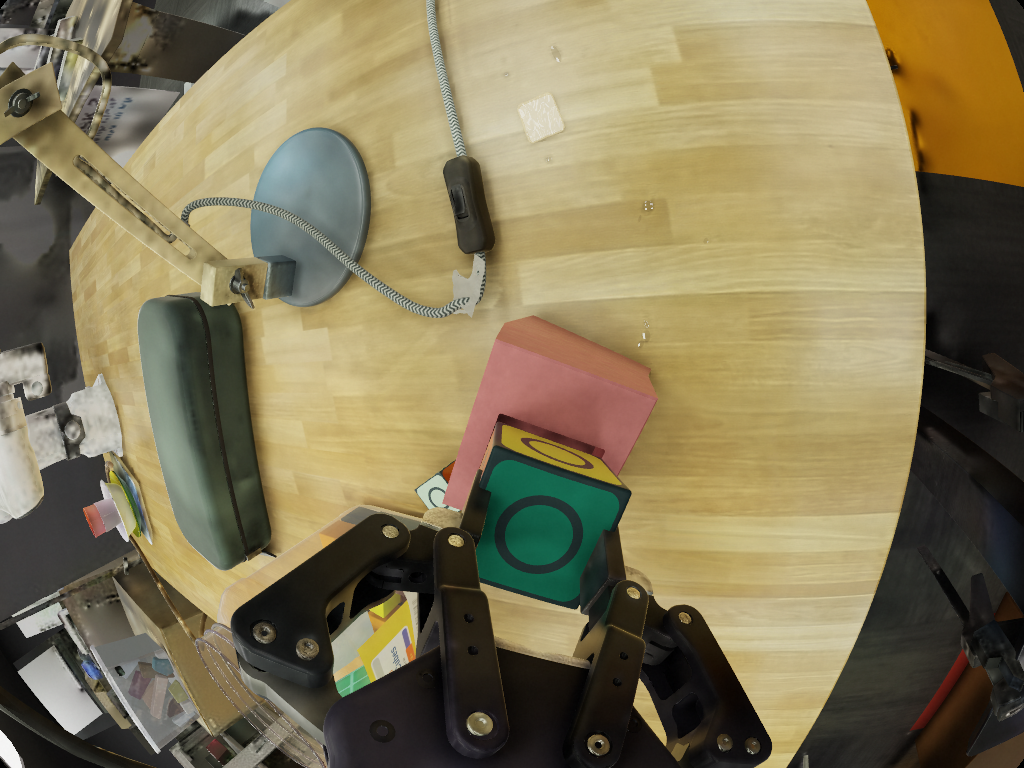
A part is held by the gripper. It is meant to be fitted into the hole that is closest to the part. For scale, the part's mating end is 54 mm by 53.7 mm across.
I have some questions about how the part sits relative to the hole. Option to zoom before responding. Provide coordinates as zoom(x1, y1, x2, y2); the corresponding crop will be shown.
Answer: zoom(400, 330, 680, 610)
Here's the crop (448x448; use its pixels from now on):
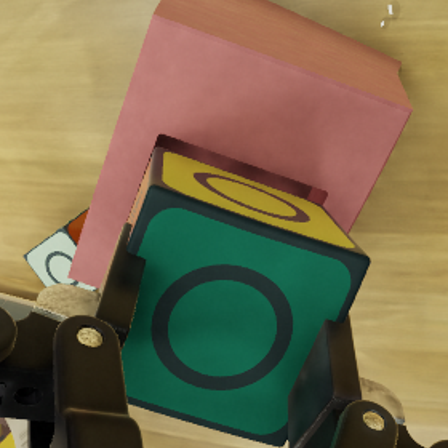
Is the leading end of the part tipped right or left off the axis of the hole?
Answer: Left
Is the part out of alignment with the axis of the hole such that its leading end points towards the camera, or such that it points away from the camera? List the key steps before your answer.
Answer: Leading end at (209, 256)
50 mm back along its center line: (221, 320)
If it were straight, that would be at (191, 374)
The difference has a component of 49.0 px towards the camera
At about 2.99 px/mm, that's 49.0 / 2.99 = 16.4 mm
Its back end leans asin(16.4 / 50) = 19° that way, so its leading end points away from the camera
Final answer: Away
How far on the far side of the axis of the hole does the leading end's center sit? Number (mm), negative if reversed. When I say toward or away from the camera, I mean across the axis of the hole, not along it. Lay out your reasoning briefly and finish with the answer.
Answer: Leading end at (209, 256), hole at (214, 233)
Gap along the axis ≈ 12.9 mm
Pushed straight in, it lands at (213, 233)
Its miss has a component of 0.3 px towards the camera
Scale that way ≈ 2.6 px/mm
Offset = 0.3 / 2.6 = 0.1 mm
Final answer: -0.1
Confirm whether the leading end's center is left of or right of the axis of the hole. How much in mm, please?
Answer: 0.6 mm left
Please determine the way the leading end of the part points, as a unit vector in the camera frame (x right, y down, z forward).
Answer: [-0.01, -0.06, 1.00]
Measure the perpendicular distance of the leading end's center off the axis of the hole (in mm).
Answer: 0.6
